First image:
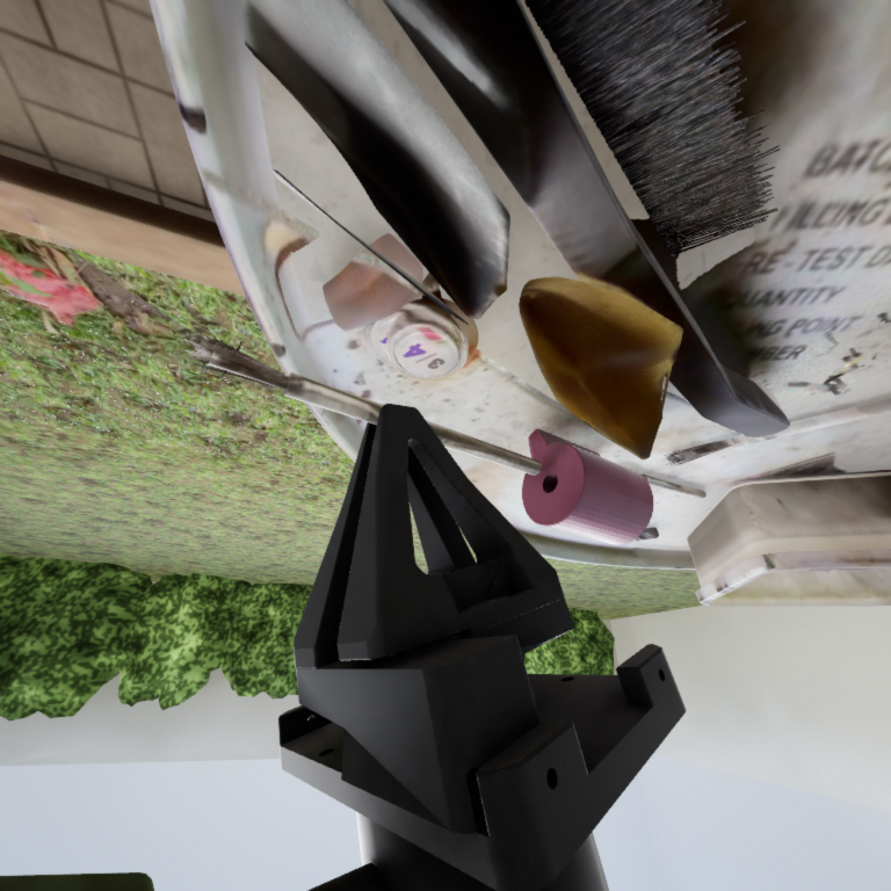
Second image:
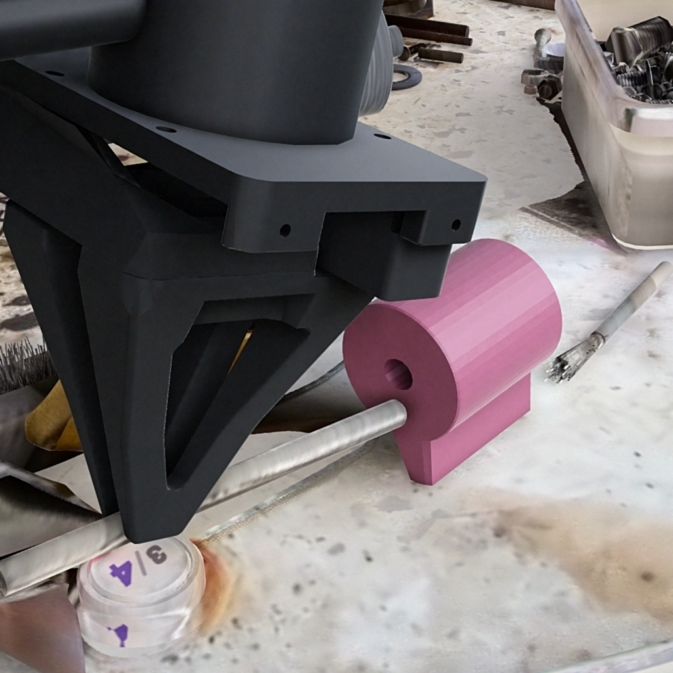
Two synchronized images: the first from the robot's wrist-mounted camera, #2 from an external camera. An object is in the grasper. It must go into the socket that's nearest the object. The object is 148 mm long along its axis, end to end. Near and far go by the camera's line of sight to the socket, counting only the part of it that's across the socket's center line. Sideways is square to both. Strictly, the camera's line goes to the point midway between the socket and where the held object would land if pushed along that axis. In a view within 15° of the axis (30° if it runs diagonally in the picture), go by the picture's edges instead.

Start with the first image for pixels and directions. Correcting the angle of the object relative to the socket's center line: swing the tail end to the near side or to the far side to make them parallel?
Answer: Far side
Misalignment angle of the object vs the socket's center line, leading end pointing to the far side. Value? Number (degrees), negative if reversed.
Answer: +11
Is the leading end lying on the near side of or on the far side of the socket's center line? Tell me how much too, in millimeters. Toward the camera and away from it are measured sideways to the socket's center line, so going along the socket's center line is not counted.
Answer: 8.0 mm to the far side
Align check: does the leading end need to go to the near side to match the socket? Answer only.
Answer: Yes
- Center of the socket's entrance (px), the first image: (549, 483)
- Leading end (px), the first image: (537, 468)
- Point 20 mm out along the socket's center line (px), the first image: (517, 472)
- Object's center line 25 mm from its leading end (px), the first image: (503, 455)
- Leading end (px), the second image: (400, 411)
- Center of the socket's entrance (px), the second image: (398, 374)
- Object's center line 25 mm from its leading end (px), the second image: (328, 440)
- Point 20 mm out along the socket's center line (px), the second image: (349, 407)
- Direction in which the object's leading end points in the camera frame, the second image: [0.77, -0.27, 0.57]
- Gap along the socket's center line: 3.5 mm
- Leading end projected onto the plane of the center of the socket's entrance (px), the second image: (408, 405)
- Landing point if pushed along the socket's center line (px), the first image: (542, 470)
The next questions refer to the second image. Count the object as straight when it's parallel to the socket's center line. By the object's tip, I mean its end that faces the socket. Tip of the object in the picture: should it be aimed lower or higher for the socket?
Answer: higher
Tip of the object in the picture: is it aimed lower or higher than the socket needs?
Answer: lower
